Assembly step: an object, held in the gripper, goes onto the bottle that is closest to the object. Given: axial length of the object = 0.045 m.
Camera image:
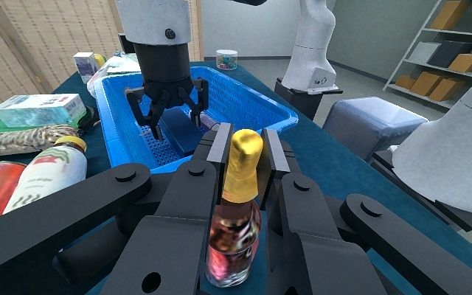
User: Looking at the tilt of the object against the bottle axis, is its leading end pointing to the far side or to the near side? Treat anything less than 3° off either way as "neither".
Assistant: Far side

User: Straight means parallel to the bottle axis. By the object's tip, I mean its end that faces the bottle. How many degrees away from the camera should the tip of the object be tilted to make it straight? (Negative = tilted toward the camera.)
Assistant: -16°

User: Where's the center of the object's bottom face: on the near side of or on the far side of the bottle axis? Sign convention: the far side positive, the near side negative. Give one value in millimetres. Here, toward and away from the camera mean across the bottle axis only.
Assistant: 4.8

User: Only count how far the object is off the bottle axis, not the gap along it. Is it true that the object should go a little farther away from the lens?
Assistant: No

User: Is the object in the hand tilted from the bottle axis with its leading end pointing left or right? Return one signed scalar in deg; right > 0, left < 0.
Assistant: -3

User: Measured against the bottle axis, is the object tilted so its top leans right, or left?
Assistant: Right

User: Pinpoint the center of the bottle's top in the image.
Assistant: (232, 190)

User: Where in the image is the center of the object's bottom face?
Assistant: (237, 178)

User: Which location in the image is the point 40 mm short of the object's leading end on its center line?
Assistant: (246, 146)

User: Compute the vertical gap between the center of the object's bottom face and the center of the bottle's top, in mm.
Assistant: 8.3 mm

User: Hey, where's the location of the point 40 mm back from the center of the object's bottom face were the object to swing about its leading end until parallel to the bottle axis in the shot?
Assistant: (242, 131)

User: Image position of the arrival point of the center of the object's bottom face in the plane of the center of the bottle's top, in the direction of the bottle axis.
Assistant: (236, 185)
